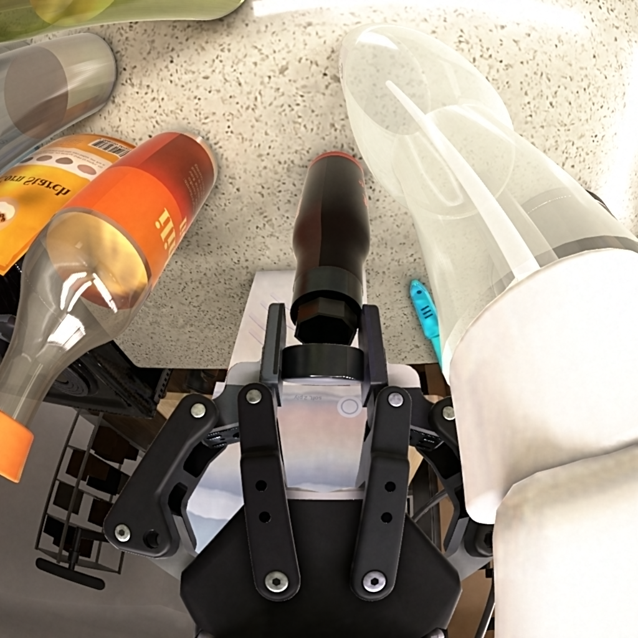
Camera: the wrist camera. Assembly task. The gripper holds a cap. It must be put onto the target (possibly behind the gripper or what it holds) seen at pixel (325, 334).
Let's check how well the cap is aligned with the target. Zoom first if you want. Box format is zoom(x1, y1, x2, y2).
zoom(230, 260, 380, 410)
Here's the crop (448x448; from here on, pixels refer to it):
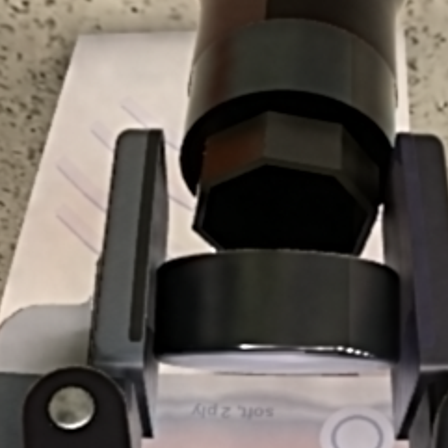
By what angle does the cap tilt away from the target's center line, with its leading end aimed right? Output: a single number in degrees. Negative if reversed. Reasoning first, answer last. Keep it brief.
Leading end at (277, 272)
10 mm back along its center line: (275, 347)
If it were straight, that would be at (273, 335)
The difference has a component of 3.6 px right
At about 7.77 px/mm, that's 3.6 / 7.77 = 0.5 mm
Its rear end leans asin(0.5 / 10) = 3° that way, so its leading end points left
=> -3
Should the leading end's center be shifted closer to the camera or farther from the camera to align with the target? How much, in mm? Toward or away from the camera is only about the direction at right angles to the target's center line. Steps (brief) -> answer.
Leading end at (277, 272), target at (284, 221)
Gap along the axis ≈ 11.0 mm
Pushed straight on, it lands at (282, 208)
Its miss has a component of 12.8 px closer to the camera
Scale that way ≈ 4.51 px/mm
Offset = 12.8 / 4.51 = 2.8 mm
=> Farther, 2.8 mm
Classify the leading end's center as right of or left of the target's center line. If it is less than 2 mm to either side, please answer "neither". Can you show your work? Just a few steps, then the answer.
Leading end at (277, 272), target at (284, 221)
Gap along the axis ≈ 11.0 mm
Pushed straight on, it lands at (282, 208)
Its miss has a component of 2.8 px left
Scale that way ≈ 7.1 px/mm
Offset = 2.8 / 7.1 = 0.4 mm
=> neither
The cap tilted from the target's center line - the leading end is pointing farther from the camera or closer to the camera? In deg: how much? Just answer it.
Closer, 26°
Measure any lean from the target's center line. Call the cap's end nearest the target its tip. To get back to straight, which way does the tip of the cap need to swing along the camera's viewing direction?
Away from the camera
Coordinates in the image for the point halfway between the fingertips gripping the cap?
(277, 169)
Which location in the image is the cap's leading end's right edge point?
(399, 274)
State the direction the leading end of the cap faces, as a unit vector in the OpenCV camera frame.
[0.03, -0.96, 0.27]
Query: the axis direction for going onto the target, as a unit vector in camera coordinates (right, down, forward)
[0.07, -0.75, 0.66]
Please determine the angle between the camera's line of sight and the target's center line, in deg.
51°
